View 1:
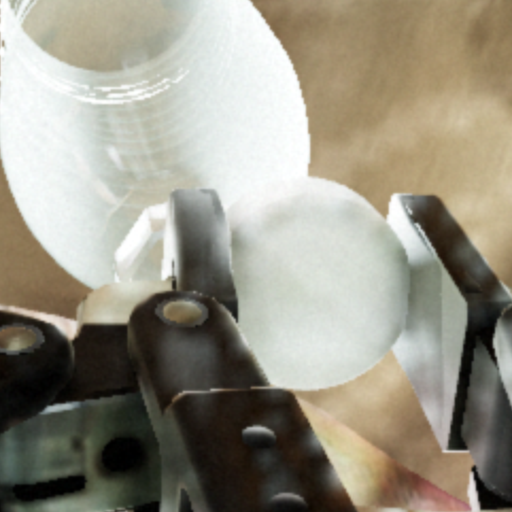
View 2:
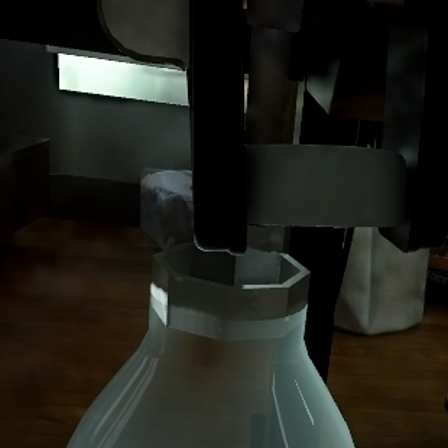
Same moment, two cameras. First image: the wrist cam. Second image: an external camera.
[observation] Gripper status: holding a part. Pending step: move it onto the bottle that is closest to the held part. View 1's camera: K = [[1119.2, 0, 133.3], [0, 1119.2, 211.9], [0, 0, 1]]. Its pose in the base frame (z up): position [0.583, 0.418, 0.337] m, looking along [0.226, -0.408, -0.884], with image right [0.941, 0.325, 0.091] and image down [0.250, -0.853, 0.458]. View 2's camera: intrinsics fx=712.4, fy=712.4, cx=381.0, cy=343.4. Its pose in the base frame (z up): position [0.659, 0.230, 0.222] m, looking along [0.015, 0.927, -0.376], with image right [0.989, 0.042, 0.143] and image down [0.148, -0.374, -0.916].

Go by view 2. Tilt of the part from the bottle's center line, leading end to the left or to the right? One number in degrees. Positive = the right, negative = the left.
+5
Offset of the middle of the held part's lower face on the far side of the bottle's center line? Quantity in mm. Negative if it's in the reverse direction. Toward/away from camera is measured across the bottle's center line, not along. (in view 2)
+8
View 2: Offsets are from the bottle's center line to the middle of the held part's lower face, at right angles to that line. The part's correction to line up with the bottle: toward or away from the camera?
Toward
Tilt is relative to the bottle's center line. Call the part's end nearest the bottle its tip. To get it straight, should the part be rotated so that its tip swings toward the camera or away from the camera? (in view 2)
Away from the camera
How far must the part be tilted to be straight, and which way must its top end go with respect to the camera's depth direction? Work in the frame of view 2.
12 degrees, top end toward the camera
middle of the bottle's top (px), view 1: (197,287)
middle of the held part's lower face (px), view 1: (297,271)
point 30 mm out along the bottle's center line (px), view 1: (229,403)
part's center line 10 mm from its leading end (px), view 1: (309,293)
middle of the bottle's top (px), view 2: (233,263)
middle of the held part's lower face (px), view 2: (317,223)
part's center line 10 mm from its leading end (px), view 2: (317,162)
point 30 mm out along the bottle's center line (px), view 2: (246,63)
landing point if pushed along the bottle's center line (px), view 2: (313,257)
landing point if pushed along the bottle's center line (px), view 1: (288,251)
